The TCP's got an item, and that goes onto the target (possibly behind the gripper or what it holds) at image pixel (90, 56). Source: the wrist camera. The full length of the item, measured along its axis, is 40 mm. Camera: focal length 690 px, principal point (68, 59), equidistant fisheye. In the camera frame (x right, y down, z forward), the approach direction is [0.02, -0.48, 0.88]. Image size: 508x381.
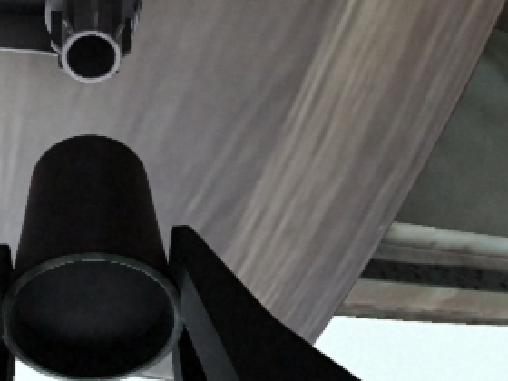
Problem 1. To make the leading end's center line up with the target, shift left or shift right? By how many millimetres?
Right, 0.6 mm
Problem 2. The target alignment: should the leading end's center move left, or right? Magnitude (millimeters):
Right, 0.6 mm
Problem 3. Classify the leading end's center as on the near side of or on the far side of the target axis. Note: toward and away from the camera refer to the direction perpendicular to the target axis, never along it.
Far side
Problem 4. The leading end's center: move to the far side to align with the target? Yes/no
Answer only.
No
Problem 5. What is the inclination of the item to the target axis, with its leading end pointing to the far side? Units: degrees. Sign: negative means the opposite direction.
6
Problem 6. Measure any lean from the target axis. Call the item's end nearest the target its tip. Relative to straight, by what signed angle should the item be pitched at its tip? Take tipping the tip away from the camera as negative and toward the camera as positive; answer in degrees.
+6°
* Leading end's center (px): (89, 181)
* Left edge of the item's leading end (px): (31, 182)
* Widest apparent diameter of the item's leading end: 115 px
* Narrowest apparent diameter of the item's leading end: 96 px
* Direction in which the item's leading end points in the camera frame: [0.02, -0.38, 0.92]
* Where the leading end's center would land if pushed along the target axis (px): (88, 87)
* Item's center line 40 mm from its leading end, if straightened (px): (90, 344)
